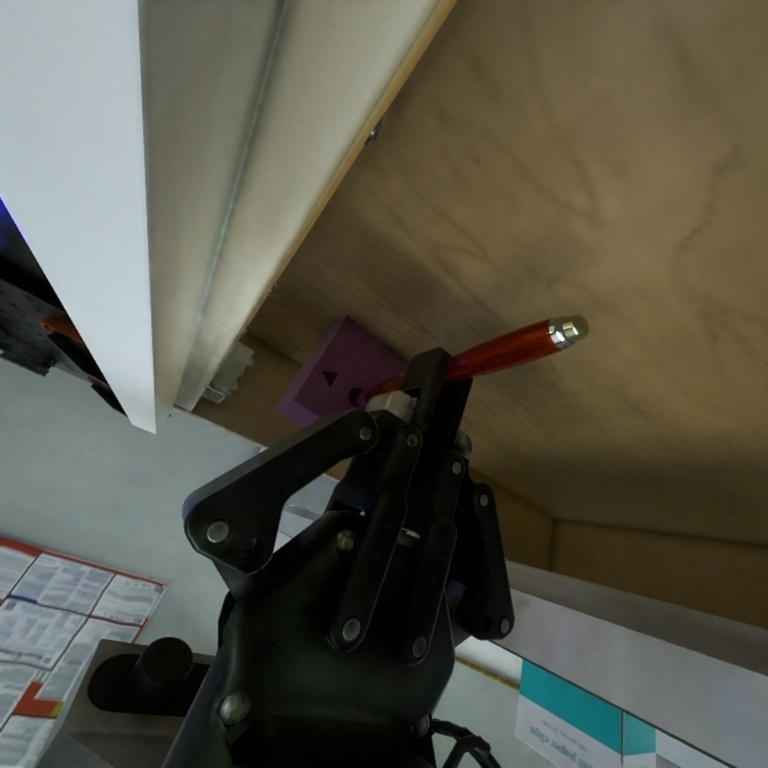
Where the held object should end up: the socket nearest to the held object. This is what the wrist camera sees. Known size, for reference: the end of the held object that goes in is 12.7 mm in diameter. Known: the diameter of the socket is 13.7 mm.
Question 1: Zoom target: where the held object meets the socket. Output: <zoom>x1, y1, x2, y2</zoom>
<zoom>310, 340, 410, 440</zoom>
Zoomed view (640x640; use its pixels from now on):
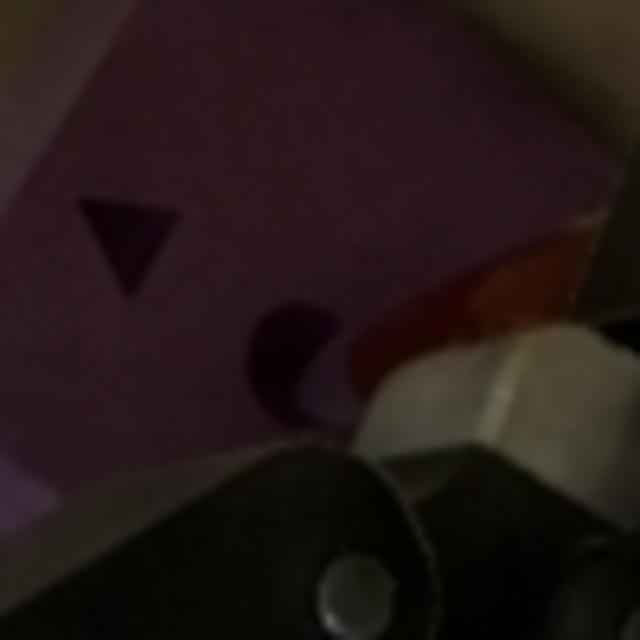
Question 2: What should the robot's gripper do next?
Shift the held object 2.9 mm up in the image and 2.3 mm away from the camera. Then slide it straight in.
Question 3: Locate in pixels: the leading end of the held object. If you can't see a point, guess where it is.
[309, 395]
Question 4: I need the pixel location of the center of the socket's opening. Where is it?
[305, 366]
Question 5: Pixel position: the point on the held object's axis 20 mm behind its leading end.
[419, 358]
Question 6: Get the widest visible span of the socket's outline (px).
134
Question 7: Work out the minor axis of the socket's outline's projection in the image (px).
114
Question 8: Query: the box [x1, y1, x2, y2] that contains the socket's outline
[246, 301, 362, 433]
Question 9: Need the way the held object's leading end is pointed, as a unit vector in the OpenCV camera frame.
[-0.57, 0.21, 0.80]
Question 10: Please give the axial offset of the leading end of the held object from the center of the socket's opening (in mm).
2.6
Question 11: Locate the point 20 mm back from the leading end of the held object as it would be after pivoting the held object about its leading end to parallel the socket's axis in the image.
[418, 360]
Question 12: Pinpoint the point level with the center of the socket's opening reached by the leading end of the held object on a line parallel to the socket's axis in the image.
[296, 399]
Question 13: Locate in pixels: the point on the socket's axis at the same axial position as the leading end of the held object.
[318, 362]
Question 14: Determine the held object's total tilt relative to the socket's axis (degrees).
0
